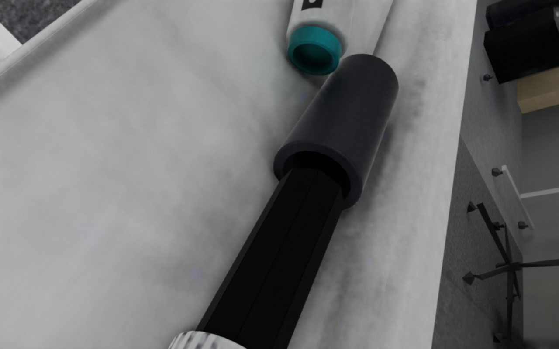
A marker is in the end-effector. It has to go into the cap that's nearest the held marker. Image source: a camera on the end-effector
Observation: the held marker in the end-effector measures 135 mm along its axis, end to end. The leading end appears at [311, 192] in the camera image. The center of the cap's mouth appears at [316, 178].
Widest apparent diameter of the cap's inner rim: 72 px
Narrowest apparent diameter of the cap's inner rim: 50 px
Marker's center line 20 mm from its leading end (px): [274, 268]
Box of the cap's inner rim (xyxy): [283, 149, 350, 204]
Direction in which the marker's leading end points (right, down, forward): [0.37, -0.63, 0.68]
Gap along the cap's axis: 5.8 mm
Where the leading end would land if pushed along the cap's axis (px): [321, 174]
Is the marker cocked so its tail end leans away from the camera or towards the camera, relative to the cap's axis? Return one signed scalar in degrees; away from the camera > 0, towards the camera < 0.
0
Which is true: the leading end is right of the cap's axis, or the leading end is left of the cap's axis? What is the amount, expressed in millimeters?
0.5 mm right
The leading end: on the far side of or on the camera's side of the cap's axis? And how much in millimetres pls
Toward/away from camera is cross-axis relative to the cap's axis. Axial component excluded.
1.6 mm to the camera's side
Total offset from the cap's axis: 1.7 mm
